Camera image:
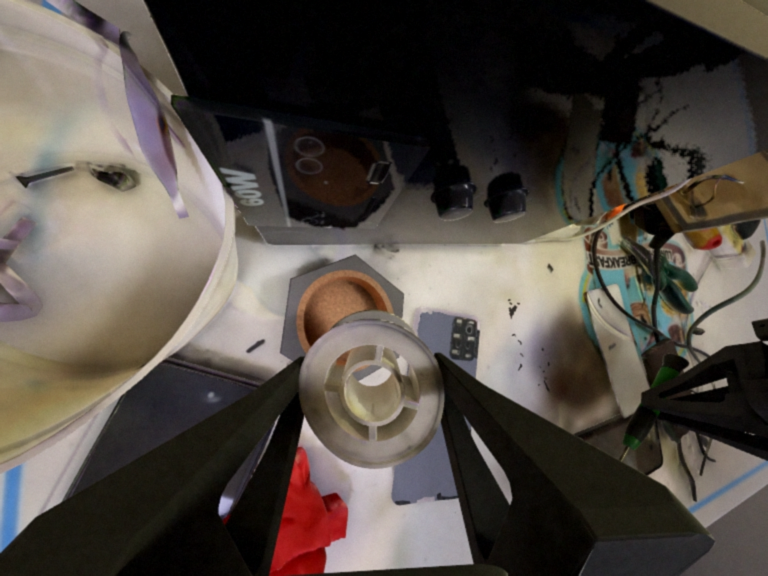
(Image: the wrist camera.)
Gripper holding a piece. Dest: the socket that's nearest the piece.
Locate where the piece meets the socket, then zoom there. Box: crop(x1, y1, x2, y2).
crop(210, 220, 480, 490)
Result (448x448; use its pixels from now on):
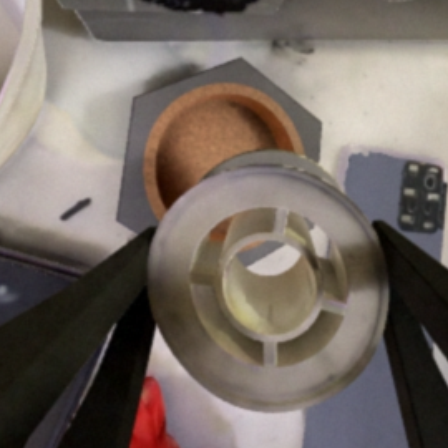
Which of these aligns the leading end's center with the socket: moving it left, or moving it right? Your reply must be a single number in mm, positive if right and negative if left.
-3.9
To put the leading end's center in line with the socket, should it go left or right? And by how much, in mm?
3.9 mm left
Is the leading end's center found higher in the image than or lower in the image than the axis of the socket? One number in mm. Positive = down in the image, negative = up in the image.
22.4
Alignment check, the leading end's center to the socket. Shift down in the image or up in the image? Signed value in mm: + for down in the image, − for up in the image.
-22.4
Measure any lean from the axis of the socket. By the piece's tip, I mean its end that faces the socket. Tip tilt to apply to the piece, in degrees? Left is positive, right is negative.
+19°
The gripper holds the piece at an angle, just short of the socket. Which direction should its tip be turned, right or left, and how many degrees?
Left, 19 degrees
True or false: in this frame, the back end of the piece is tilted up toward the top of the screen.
False
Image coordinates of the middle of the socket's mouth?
(229, 166)
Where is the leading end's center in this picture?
(269, 243)
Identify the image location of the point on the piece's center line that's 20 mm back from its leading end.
(268, 266)
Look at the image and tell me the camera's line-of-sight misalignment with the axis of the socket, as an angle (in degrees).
13
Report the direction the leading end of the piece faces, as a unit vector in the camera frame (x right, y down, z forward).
[-0.03, 0.01, 1.00]
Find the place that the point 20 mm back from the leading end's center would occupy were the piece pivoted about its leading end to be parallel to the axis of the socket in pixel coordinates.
(292, 258)
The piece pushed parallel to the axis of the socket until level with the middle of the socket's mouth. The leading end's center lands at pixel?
(238, 223)
